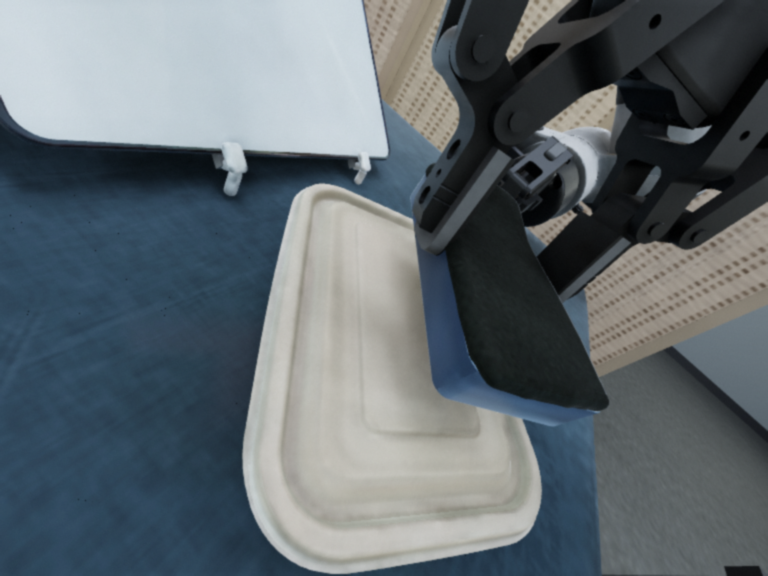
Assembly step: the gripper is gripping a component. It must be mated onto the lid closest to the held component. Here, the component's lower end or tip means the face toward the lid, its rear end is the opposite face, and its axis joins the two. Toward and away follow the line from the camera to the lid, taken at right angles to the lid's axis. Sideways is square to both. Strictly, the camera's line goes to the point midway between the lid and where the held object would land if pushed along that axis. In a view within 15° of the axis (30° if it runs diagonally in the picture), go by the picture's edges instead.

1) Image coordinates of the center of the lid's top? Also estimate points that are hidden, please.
(410,309)
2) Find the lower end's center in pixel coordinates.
(467,286)
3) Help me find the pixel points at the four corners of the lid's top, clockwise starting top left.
(355,217), (433,249), (488,438), (362,429)
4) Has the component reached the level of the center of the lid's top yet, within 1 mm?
no
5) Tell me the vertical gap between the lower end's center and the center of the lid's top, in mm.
31 mm
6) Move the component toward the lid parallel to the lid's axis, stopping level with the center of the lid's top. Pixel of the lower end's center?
(425,323)
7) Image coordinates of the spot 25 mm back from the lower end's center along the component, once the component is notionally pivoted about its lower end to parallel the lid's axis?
(513,245)
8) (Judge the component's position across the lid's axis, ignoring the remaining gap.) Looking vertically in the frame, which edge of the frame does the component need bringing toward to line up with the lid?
The top edge
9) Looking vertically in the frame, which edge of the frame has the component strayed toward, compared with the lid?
The bottom edge
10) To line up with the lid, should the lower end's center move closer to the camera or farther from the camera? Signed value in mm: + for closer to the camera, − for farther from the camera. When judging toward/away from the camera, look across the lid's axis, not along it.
1
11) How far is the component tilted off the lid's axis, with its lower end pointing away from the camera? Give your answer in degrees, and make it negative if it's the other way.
0
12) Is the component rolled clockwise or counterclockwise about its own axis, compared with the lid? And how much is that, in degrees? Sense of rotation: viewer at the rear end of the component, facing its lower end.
clockwise, 5 degrees
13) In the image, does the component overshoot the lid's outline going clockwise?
Yes.
